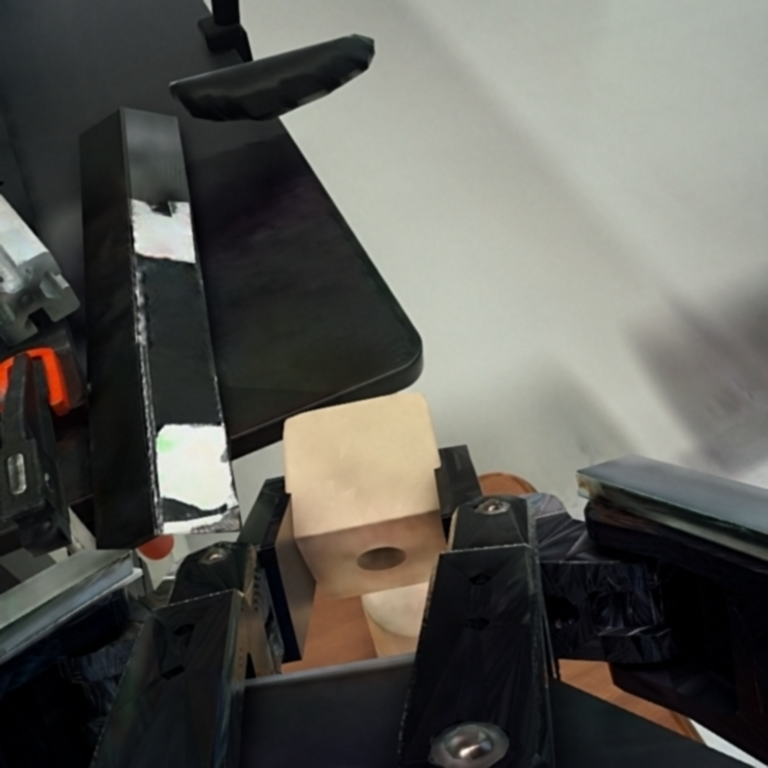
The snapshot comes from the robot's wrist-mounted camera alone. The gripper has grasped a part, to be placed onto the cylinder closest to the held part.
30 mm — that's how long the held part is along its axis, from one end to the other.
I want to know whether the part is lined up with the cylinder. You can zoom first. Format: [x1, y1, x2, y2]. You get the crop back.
[250, 430, 570, 750]
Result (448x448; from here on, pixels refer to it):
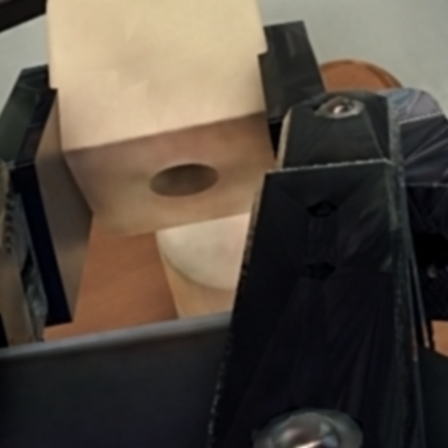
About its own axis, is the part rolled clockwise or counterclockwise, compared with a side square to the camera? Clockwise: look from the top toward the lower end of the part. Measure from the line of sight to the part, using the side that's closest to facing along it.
Clockwise
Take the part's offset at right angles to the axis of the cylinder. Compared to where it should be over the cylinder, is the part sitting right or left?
left
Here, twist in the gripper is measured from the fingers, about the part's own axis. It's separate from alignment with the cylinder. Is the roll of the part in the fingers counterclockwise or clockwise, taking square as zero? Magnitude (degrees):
Counterclockwise, 1°
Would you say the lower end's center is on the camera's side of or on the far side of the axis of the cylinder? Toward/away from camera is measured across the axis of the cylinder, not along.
Camera's side
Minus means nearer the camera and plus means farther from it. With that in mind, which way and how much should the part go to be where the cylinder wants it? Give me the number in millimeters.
+4.5 mm
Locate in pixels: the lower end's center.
[188, 140]
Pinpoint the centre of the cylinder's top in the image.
[228, 212]
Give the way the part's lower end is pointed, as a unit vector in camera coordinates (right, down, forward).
[0.16, 0.60, 0.78]
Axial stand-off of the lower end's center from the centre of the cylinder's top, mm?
41.0 mm
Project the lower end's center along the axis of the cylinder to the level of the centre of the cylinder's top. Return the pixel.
[207, 239]
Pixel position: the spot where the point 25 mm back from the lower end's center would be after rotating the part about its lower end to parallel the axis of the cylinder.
[173, 59]
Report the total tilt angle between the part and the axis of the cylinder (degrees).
4°
